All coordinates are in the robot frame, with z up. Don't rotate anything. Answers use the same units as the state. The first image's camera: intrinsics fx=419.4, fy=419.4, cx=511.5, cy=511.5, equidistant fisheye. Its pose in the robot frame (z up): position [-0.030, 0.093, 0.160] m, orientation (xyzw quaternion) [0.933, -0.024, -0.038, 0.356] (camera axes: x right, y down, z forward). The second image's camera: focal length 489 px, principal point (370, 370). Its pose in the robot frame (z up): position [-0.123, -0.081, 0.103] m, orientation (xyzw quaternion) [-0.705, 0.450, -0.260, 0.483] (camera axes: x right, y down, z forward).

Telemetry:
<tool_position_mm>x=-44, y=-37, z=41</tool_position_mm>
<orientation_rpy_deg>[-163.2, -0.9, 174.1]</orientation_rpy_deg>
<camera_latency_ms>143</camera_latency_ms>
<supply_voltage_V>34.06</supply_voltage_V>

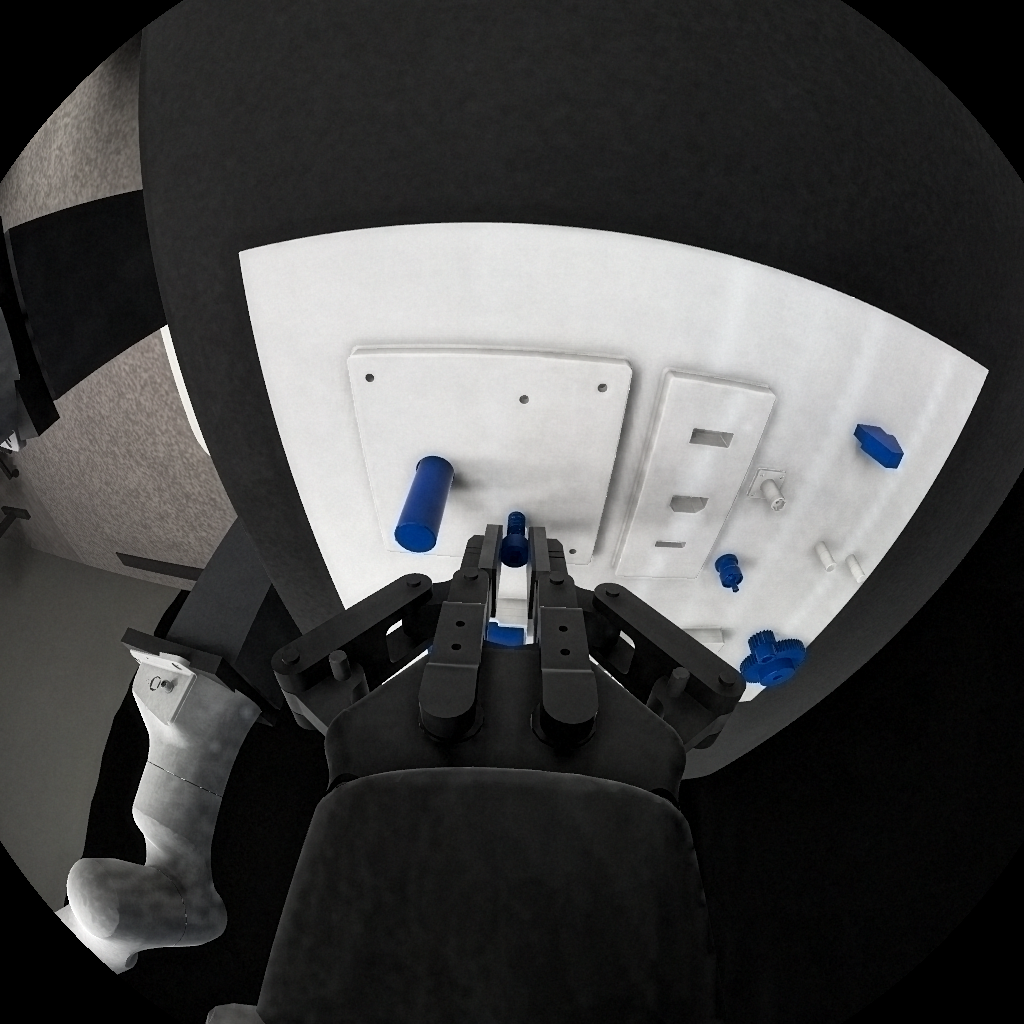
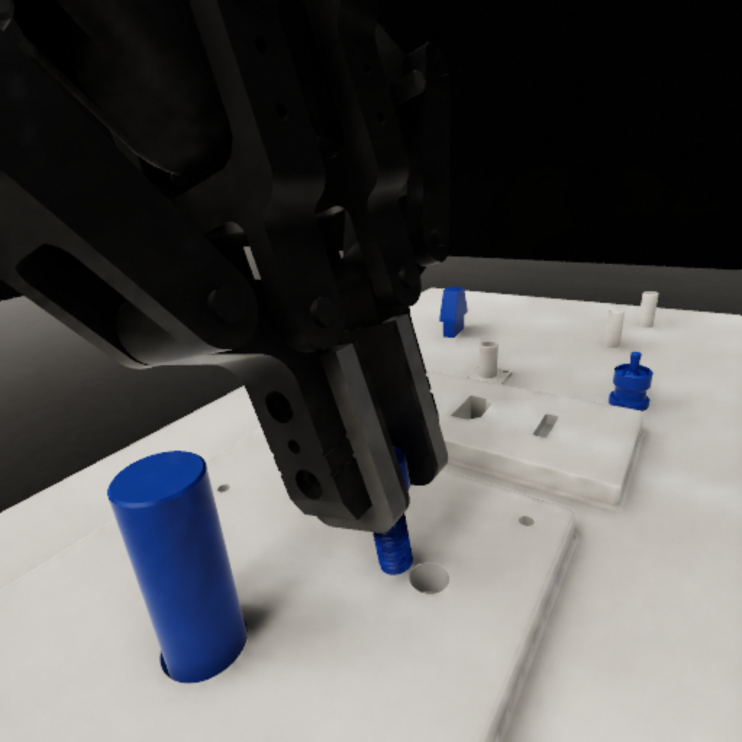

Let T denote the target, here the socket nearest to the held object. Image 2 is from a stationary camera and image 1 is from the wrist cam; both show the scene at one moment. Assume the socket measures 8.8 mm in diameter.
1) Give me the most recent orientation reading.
[-163.2, -0.9, 174.1]
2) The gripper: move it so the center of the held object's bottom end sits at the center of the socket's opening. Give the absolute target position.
x=-44, y=-45, z=40
